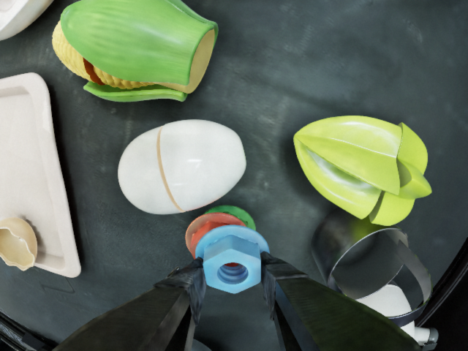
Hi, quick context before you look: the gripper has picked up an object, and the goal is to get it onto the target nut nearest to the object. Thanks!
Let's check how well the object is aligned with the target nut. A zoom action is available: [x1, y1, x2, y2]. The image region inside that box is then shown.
[140, 160, 310, 330]
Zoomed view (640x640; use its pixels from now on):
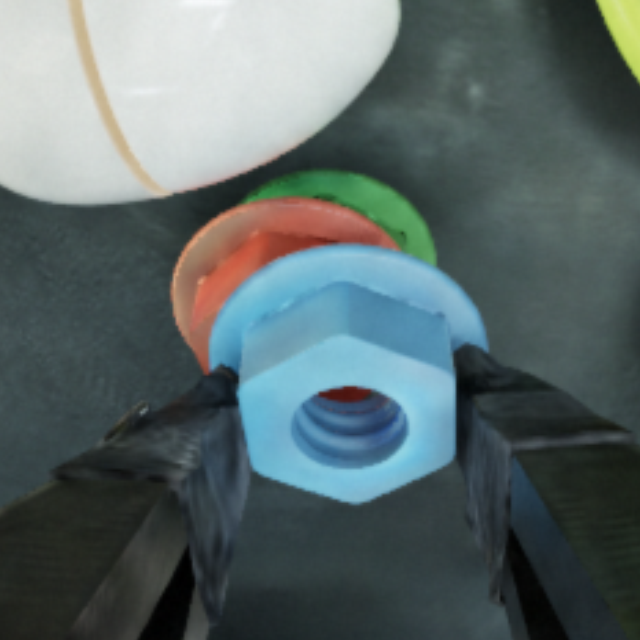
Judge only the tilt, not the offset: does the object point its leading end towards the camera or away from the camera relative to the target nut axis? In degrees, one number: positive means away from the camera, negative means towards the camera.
1
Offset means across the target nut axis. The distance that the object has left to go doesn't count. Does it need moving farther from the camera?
Yes.
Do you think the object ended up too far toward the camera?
Yes
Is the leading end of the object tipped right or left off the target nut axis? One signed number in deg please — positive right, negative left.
0
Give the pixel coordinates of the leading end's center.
(348, 356)
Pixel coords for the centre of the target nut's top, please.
(291, 359)
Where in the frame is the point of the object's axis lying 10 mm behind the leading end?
(349, 410)
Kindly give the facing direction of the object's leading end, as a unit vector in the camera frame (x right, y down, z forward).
[-0.02, -0.33, 0.94]
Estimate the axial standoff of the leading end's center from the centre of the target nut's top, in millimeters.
3 mm
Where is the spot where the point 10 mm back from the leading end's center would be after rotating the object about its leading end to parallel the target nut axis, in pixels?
(349, 411)
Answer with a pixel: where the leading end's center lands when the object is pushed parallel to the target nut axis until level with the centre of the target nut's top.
(348, 343)
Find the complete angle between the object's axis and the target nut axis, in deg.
1 degree
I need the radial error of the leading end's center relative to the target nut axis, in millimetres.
8 mm
